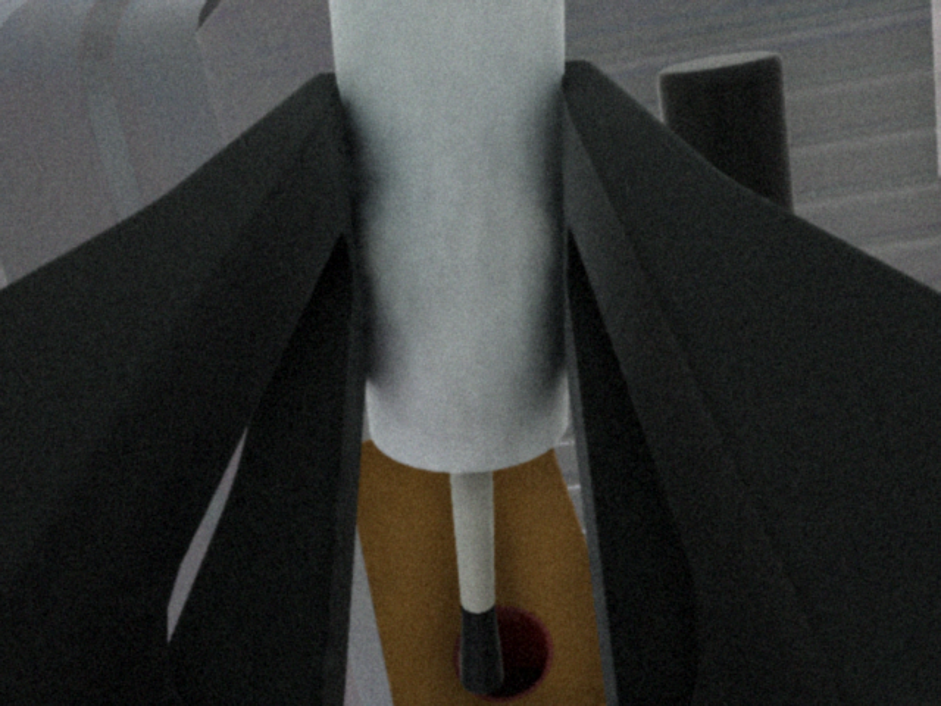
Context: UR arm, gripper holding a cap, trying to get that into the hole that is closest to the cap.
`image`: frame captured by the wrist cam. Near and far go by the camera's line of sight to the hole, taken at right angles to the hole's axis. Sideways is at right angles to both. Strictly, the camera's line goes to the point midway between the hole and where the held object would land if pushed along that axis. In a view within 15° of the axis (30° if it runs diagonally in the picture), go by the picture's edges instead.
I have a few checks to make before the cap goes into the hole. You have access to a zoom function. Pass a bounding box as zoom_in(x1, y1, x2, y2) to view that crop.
zoom_in(330, 336, 700, 706)
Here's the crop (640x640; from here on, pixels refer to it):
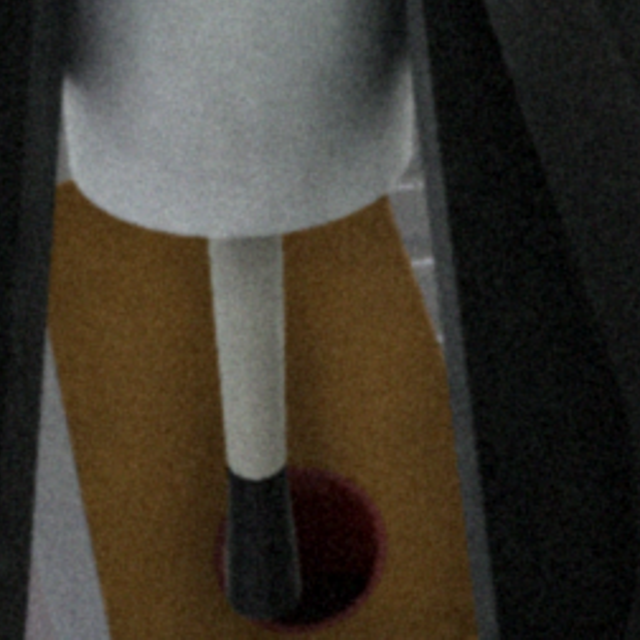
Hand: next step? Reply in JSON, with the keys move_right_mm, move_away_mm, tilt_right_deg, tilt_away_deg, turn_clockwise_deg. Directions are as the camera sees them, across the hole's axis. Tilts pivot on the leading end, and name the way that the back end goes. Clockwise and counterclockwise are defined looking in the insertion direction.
{"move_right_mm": 3.2, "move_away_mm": 4.6, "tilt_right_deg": -15, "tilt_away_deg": -23, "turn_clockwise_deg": 0}
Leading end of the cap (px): (263, 596)
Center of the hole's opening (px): (299, 548)
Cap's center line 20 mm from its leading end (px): (249, 320)
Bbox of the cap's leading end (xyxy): [226, 571, 301, 622]
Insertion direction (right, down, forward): [0.18, 0.62, 0.76]
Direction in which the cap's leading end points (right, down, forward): [0.04, 0.91, 0.42]
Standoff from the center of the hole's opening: 5.6 mm
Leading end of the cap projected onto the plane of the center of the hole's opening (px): (279, 631)
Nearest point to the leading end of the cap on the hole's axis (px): (285, 511)
